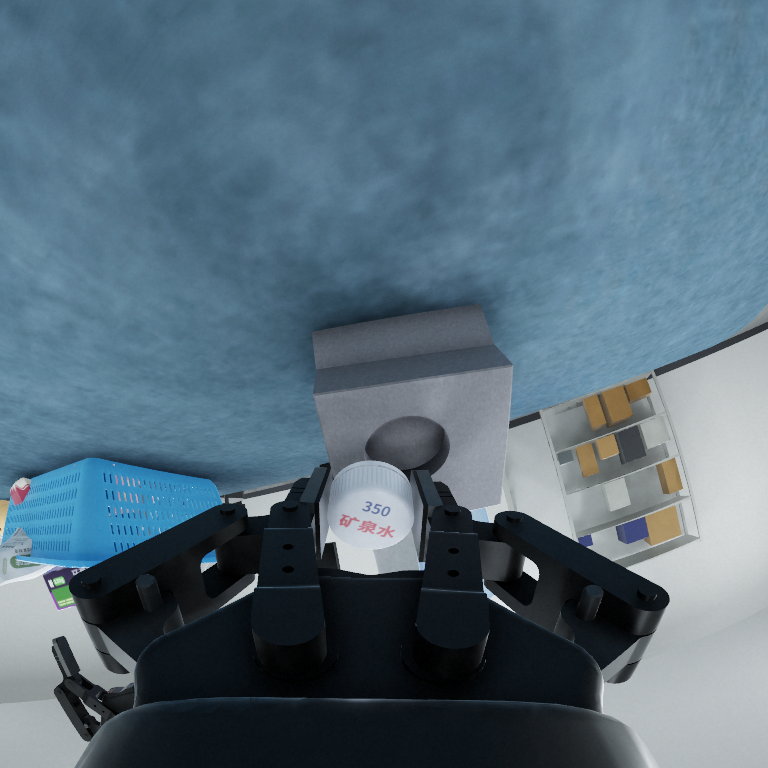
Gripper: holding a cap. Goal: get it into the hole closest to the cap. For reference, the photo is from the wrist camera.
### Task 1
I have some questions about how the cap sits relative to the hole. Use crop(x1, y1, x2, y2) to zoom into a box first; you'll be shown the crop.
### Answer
crop(240, 340, 520, 620)
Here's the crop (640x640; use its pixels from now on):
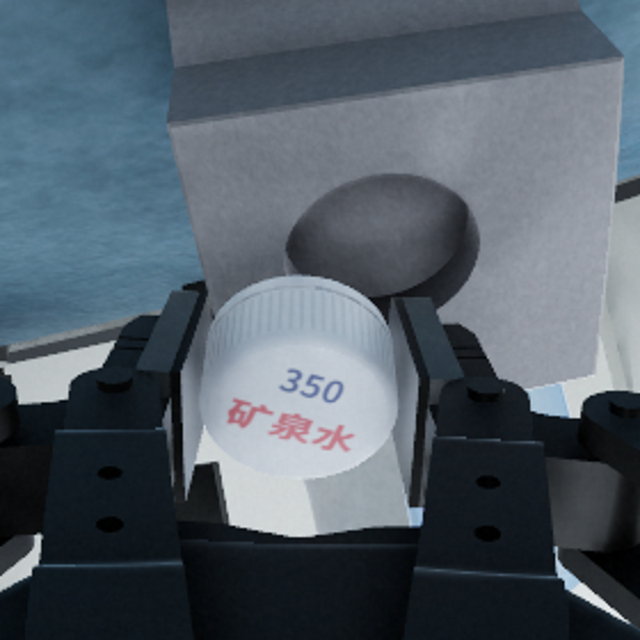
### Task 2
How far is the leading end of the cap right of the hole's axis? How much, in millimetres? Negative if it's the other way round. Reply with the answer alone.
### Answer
-18
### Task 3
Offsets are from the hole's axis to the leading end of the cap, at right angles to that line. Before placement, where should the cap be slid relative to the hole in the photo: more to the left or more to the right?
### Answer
It should be slid more to the right.
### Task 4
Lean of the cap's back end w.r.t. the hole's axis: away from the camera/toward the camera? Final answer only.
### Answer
Toward
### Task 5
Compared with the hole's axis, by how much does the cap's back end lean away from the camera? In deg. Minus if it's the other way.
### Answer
-8
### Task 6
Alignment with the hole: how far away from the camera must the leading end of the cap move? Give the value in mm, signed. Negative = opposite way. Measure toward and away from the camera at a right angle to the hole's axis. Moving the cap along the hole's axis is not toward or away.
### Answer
-2
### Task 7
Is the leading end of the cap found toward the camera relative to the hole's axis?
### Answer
No
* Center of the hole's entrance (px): (383, 256)
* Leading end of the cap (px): (299, 351)
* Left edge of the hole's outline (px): (285, 273)
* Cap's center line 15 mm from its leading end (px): (298, 407)
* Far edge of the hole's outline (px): (392, 327)
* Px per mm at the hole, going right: 5.1
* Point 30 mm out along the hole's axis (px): (410, 365)
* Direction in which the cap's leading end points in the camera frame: [-0.02, -0.36, 0.93]
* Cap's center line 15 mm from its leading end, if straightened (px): (306, 414)
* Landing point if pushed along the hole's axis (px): (291, 279)
